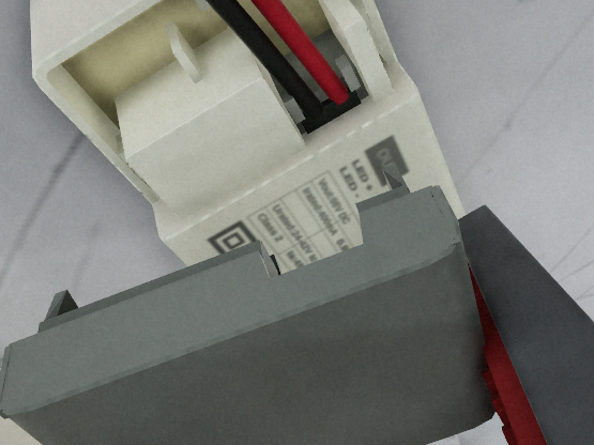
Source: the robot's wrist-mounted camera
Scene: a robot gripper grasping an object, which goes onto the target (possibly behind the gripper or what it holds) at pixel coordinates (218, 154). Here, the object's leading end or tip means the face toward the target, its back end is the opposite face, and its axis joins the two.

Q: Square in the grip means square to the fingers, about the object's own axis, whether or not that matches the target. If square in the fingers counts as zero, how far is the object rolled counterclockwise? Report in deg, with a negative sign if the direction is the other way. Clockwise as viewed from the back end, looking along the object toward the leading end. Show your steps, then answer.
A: Across its leading end, its midline runs from [112, 351] to [416, 239]
Square in the fingers, that would run from [136, 371] to [403, 212]
So it's rolled about 14° clockwise
Answer: -14
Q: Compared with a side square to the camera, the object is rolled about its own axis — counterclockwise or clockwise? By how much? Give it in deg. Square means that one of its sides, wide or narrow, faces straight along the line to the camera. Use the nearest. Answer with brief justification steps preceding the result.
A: Across its leading end, its midline runs from [112, 351] to [416, 239]
Square to the camera, that would run from [95, 325] to [420, 269]
So it's rolled about 15° counterclockwise
Answer: Counterclockwise, 15°
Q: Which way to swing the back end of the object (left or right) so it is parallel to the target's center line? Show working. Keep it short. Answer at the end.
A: Leading end at [261, 296]
10 mm back along its center line: [273, 367]
If it were straight, that would be at [285, 369]
The difference has a component of 10.4 px left
At about 10.21 px/mm, that's 10.4 / 10.21 = 1.0 mm
Its back end leans asin(1.0 / 10) = 6° that way, so its leading end points right
Answer: Right
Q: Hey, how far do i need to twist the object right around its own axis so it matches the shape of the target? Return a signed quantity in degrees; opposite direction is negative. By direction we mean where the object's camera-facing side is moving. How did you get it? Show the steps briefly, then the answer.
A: Across its leading end, its midline runs from [112, 351] to [416, 239]
Matched to the target, that would run from [125, 364] to [410, 223]
So it's rolled about 8° right
Answer: -8
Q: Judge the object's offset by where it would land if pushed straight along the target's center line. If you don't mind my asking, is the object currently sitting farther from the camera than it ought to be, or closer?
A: farther
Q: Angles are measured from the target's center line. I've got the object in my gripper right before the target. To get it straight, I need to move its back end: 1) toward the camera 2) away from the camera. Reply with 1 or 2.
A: 2
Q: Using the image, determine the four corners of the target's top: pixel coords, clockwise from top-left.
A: [121, 160], [261, 74], [307, 148], [181, 222]
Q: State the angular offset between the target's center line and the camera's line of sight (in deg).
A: 37°
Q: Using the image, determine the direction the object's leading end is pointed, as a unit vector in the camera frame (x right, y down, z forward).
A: [-0.19, -0.69, 0.70]
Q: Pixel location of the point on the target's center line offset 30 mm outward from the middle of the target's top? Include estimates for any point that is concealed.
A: [277, 330]
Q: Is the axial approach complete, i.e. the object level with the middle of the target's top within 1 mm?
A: No
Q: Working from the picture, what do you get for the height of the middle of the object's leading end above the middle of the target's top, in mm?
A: 22.9 mm
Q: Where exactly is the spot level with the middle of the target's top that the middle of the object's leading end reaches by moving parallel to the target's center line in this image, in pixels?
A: [220, 170]
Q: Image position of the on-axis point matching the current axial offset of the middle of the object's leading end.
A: [261, 280]
